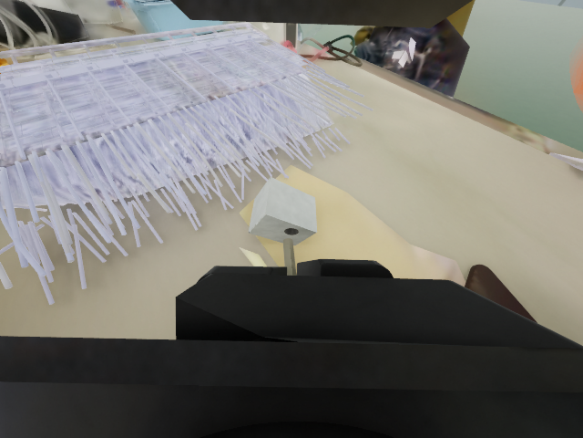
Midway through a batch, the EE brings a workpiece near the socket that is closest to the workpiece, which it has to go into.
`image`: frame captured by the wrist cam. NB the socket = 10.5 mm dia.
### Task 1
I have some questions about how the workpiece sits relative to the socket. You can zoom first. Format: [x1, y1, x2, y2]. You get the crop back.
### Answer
[240, 210, 340, 310]
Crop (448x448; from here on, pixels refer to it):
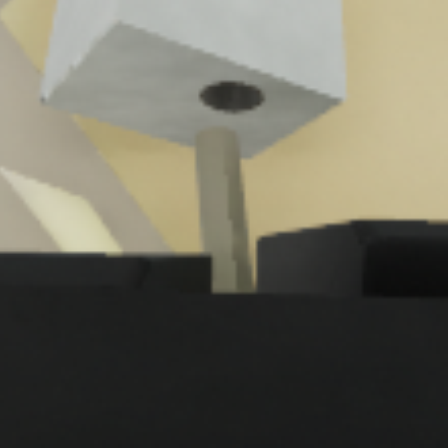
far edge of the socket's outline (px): (230, 110)
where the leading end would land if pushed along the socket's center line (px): (217, 89)
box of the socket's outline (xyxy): [204, 83, 259, 110]

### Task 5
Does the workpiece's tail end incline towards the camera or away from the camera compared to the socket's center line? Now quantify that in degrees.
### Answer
0°
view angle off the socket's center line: 61°
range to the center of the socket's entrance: 14.7 cm
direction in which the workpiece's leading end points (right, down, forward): [-0.09, -0.84, 0.54]
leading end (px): (215, 135)
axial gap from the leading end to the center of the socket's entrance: 9.6 mm
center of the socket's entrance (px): (231, 97)

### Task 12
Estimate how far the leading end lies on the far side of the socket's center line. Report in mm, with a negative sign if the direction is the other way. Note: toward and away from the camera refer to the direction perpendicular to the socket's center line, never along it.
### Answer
-2.9
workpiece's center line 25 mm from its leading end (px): (228, 275)
